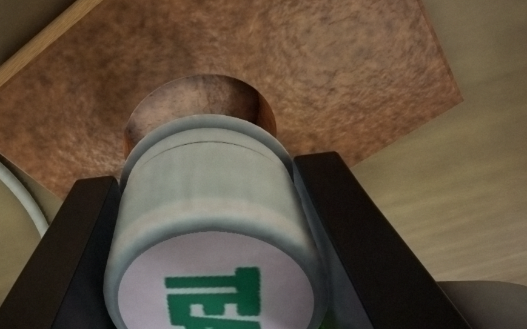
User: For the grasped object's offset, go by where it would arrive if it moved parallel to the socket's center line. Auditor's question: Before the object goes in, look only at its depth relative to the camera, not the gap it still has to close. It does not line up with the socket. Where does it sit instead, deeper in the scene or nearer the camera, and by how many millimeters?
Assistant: Nearer the camera, 6.1 mm
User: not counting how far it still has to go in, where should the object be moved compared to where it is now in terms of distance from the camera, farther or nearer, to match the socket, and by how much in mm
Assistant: farther, 6.1 mm
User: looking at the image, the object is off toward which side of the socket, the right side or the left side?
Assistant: the left side
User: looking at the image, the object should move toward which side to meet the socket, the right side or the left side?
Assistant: the right side
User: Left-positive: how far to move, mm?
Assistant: -1.3 mm
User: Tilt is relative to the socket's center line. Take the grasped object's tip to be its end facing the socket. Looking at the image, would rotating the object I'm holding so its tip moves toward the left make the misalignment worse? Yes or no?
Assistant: No
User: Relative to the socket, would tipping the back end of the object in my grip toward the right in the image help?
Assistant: Yes
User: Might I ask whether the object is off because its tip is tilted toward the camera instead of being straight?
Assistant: No
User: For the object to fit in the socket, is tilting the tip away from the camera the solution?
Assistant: No
